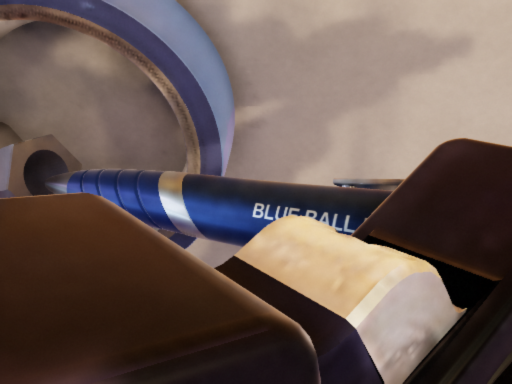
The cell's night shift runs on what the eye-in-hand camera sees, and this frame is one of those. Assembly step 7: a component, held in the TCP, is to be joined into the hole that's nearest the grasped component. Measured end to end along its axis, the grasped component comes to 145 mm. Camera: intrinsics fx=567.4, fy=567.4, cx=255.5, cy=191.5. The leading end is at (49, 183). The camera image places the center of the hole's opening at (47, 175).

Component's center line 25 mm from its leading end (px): (112, 193)
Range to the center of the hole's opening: 15.0 cm
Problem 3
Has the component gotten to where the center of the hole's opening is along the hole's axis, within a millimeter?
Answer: Yes
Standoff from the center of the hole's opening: 1 mm
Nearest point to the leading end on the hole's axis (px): (49, 175)
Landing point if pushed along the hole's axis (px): (48, 183)
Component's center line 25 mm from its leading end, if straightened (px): (114, 165)
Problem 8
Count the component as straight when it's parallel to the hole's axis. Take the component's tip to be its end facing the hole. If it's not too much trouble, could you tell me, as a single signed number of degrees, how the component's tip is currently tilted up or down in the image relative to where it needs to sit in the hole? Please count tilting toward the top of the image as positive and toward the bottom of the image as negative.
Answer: +13°
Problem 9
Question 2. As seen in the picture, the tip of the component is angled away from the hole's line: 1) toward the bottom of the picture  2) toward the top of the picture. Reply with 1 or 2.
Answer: 2
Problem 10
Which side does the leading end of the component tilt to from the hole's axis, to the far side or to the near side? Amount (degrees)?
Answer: 5° to the far side
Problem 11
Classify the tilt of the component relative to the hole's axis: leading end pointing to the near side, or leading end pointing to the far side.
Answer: Far side
